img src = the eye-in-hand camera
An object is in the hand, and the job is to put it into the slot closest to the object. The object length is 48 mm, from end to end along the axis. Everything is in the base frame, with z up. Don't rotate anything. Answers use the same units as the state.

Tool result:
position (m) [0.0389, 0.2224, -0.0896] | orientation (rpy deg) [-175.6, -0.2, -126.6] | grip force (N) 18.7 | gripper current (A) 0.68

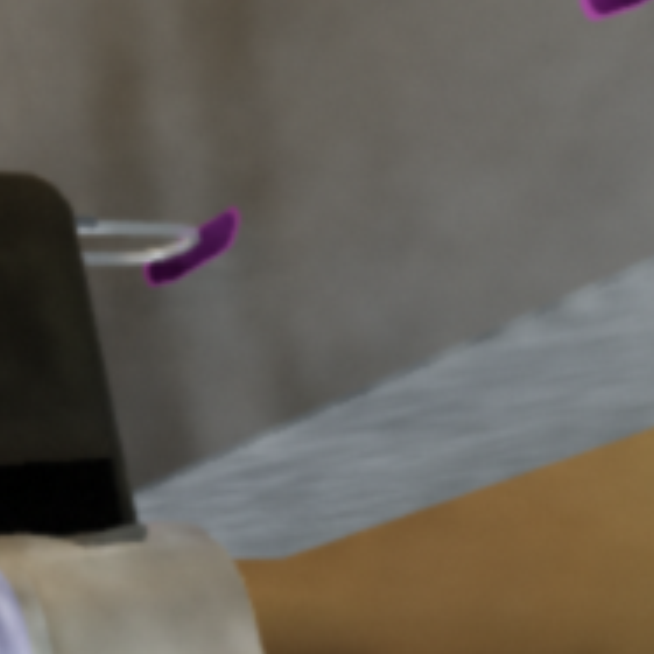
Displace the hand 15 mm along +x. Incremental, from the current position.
[0.0150, 0.0000, 0.0000]
